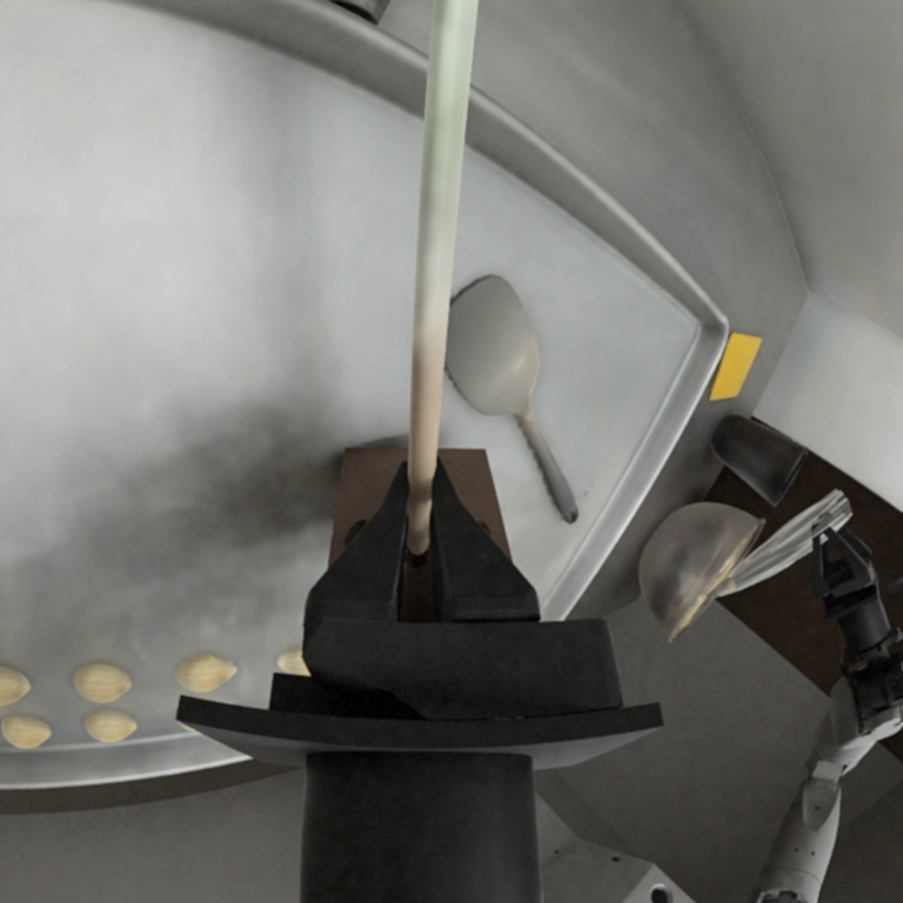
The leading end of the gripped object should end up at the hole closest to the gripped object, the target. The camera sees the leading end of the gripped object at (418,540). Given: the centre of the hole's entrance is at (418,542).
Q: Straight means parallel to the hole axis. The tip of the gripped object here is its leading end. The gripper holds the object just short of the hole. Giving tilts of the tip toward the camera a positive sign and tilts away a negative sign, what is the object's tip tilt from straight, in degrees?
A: -7°
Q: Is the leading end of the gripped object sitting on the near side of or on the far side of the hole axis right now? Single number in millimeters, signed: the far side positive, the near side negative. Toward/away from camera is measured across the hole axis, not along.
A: 0.2
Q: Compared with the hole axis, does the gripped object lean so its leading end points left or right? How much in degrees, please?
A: 0 degrees
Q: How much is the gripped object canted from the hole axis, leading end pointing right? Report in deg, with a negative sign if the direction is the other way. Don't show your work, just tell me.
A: 0
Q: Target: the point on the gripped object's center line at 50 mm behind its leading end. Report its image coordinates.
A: (422,447)
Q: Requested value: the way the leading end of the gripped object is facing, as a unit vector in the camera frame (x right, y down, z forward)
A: [-0.08, 0.73, 0.68]
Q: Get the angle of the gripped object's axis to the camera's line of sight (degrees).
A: 36 degrees
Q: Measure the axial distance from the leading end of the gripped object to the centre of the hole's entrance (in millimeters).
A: 1.3 mm
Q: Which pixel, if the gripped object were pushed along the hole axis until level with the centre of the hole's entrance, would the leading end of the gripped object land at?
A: (418,542)
